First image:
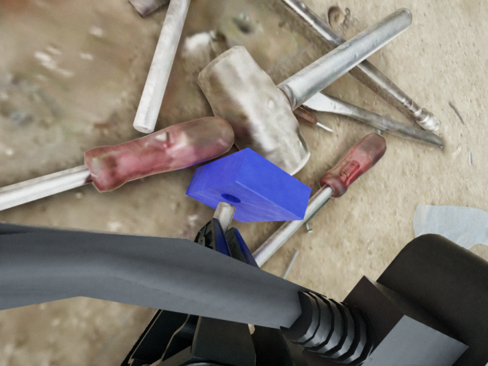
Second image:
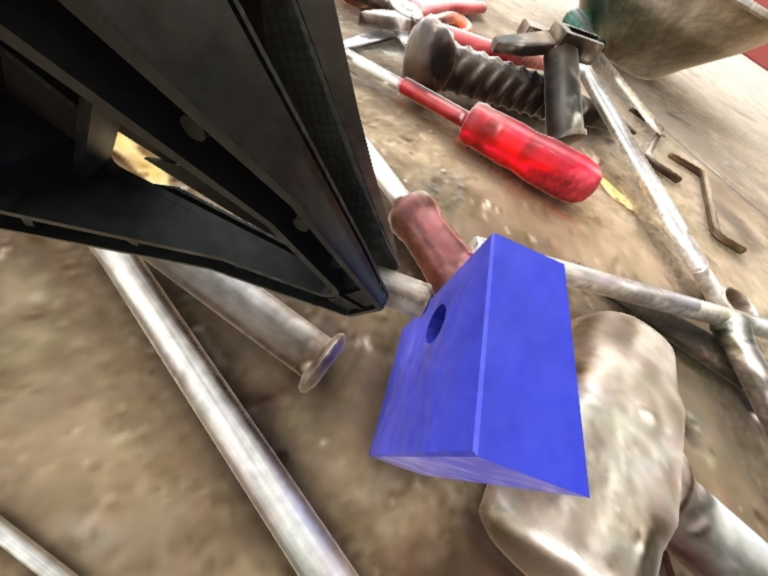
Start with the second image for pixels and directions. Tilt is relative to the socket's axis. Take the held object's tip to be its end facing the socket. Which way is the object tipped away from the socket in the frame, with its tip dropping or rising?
rising
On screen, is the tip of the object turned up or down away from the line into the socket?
up
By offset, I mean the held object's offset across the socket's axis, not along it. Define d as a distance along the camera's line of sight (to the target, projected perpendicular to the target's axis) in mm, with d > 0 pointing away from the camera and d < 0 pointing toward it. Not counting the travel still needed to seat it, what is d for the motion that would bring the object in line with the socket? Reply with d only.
2.2
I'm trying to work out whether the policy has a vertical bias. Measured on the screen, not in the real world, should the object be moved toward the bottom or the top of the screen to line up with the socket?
Bottom
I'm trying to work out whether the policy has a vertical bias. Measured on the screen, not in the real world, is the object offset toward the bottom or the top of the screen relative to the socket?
Top
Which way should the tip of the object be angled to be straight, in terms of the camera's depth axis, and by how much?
Away from the camera, 3°
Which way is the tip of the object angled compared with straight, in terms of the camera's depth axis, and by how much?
Toward the camera, 3°
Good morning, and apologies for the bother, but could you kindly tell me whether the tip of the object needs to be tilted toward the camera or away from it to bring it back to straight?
Away
